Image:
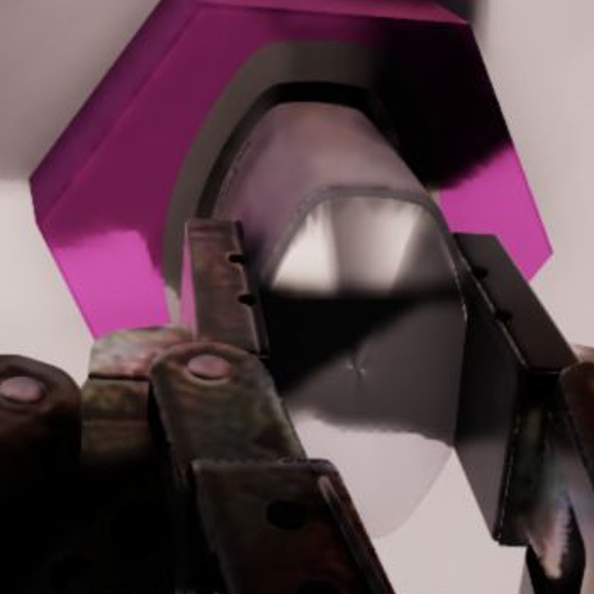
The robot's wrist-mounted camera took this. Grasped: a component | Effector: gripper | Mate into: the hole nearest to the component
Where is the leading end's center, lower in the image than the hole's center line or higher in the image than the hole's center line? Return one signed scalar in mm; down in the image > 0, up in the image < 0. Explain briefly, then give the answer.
Leading end at (303,250), hole at (302,239)
Gap along the axis ≈ 6.6 mm
Pushed straight in, it lands at (292,233)
Its miss has a component of 6.5 px up in the image
Scale that way ≈ 5.86 px/mm
Offset = 6.5 / 5.86 = 1.1 mm
=> -1.1
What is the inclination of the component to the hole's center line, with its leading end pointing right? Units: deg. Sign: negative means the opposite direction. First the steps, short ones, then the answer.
Leading end at (303,250)
30 mm back along its center line: (335,322)
If it were straight, that would be at (362,340)
The difference has a component of 27.0 px left
At about 7.43 px/mm, that's 27.0 / 7.43 = 3.6 mm
Its tail end leans asin(3.6 / 30) = 7° that way, so its leading end points right
=> 7
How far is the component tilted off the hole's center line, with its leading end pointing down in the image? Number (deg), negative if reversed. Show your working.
Leading end at (303,250)
30 mm back along its center line: (335,322)
If it were straight, that would be at (362,340)
The difference has a component of 18.9 px up in the image
At about 6.93 px/mm, that's 18.9 / 6.93 = 2.7 mm
Its tail end leans asin(2.7 / 30) = 5° that way, so its leading end points down in the image
=> 5
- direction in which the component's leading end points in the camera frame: [0.02, -0.18, 0.98]
